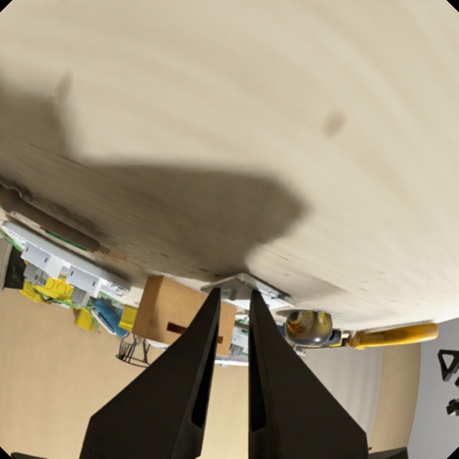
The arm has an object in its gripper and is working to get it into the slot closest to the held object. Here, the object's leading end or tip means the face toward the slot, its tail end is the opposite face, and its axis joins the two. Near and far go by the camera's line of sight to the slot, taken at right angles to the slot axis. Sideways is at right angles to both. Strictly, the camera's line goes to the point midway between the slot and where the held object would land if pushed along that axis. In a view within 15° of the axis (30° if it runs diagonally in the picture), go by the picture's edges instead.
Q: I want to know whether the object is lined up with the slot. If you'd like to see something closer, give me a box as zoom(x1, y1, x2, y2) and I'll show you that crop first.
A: zoom(140, 210, 300, 370)
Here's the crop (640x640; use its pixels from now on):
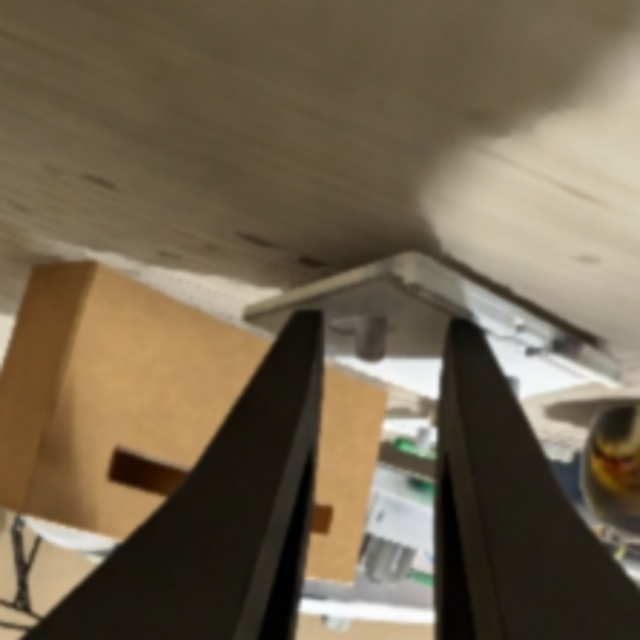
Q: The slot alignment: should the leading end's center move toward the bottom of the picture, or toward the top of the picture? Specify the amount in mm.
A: Down, 20.8 mm
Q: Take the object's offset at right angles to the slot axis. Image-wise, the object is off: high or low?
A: High
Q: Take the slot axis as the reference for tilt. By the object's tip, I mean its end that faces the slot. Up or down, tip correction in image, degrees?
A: Up 9°
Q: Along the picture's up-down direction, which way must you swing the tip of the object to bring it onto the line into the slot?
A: Upward
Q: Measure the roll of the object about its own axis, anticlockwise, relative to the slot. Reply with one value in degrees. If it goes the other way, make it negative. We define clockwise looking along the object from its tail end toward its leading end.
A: 0
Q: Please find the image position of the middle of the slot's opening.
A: (232, 497)
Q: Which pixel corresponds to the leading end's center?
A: (363, 366)
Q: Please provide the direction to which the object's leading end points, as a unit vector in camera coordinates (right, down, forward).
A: [-0.73, 0.37, 0.58]
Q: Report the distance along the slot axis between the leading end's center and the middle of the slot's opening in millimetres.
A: 29.3 mm
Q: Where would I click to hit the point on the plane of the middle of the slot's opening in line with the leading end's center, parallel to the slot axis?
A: (220, 364)
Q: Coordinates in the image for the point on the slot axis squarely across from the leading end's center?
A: (376, 520)
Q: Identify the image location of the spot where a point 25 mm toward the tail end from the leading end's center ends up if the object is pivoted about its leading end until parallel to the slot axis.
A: (528, 362)
